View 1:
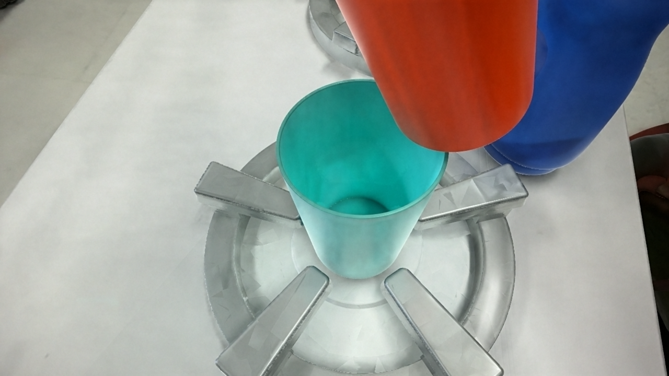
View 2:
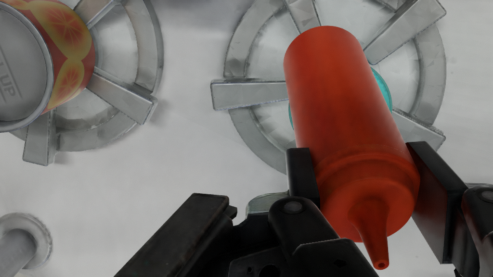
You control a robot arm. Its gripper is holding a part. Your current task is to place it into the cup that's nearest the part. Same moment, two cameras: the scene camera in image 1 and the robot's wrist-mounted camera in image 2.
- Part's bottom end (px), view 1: [458, 93]
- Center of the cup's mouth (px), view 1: [361, 140]
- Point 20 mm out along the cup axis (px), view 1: [363, 89]
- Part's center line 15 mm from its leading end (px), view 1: [450, 53]
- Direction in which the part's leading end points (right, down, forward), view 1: [0.38, 0.39, 0.84]
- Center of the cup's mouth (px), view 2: [339, 109]
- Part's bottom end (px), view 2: [323, 62]
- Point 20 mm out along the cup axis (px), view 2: [342, 120]
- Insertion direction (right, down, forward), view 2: [0.10, -0.29, 0.95]
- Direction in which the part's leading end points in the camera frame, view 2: [-0.03, -0.59, 0.80]
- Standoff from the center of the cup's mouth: 11.8 mm
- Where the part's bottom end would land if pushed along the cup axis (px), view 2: [322, 58]
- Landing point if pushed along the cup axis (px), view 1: [448, 122]

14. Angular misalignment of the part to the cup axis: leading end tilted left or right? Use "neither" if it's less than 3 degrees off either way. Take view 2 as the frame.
Left

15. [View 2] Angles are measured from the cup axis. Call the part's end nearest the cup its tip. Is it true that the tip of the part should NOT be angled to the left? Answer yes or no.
yes

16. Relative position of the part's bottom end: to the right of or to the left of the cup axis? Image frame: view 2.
Left

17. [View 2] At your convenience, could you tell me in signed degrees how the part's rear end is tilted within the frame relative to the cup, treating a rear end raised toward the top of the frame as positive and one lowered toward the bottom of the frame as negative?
-20°

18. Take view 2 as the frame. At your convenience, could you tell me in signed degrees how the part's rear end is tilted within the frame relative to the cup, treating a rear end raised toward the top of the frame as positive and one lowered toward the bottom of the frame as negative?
-20°

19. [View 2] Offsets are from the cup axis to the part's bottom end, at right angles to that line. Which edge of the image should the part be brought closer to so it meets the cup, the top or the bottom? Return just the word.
bottom

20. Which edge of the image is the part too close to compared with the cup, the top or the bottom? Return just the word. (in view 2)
top
